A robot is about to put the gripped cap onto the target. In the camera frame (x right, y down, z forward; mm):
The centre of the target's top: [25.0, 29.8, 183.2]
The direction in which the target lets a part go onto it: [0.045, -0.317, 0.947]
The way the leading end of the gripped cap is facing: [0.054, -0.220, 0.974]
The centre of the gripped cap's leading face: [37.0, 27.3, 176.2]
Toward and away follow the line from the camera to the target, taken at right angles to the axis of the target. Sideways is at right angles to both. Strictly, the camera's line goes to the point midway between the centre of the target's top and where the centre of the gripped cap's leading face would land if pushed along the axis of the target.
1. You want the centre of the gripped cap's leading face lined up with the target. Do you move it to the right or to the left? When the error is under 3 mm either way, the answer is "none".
Left
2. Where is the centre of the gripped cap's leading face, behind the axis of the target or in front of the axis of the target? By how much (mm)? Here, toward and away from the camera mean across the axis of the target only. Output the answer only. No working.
In front, 1 mm
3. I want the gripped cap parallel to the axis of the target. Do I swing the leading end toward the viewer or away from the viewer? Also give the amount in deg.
Toward, 6°
